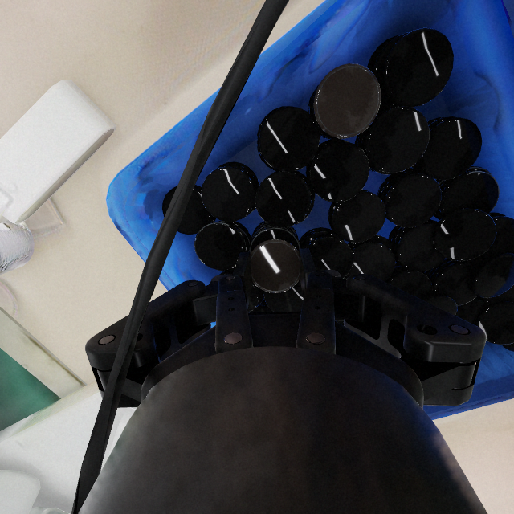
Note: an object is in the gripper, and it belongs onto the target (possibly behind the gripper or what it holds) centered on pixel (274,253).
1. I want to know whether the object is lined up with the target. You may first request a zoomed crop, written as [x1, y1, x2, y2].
[220, 210, 320, 310]
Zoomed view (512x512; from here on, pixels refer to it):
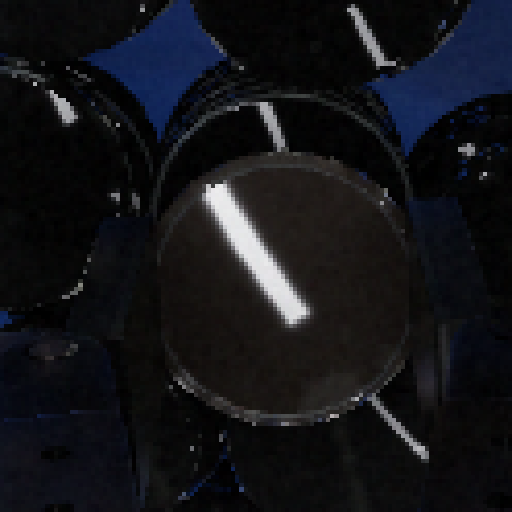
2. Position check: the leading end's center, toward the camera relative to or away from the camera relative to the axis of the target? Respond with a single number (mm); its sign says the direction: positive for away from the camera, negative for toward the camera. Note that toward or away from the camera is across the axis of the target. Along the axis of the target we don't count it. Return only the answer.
5.6
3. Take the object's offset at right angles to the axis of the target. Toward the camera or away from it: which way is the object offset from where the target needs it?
Away
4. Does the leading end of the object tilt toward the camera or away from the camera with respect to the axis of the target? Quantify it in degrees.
10° away
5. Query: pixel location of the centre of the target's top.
(281, 221)
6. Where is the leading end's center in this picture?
(282, 287)
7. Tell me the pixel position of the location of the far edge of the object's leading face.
(287, 418)
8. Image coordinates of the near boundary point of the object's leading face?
(278, 150)
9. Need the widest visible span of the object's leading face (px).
278
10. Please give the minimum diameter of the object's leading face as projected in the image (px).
265
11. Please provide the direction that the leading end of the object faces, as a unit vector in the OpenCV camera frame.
[0.06, -0.20, 0.98]
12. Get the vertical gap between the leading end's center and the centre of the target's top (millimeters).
9.8
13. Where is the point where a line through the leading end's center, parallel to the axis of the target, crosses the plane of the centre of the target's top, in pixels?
(281, 259)
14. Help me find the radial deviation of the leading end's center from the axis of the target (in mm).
5.6
